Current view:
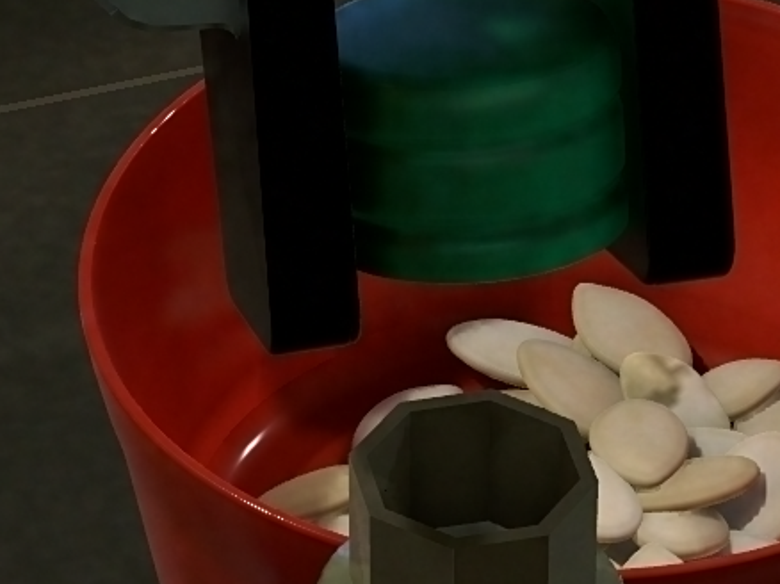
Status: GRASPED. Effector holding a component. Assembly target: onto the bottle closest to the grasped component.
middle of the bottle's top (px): [473, 466]

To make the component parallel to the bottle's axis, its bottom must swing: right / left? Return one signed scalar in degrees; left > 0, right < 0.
4.9
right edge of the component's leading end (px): [632, 215]
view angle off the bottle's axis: 50.0°

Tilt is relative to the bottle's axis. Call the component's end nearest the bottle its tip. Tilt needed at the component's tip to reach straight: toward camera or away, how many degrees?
Away, 14.6°

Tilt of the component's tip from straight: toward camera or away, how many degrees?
Toward, 14.6°

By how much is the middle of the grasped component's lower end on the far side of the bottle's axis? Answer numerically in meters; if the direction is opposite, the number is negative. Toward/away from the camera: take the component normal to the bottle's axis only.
0.0038

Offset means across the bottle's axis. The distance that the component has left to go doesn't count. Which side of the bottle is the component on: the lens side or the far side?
the far side
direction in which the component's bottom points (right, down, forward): [0.05, 0.90, 0.43]
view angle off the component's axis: 67.4°

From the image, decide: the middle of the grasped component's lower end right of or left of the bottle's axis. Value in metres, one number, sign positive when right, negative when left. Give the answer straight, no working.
-0.0004

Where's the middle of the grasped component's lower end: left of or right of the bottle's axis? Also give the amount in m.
left, 0.0004 m
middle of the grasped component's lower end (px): [471, 225]
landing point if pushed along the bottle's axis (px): [468, 437]
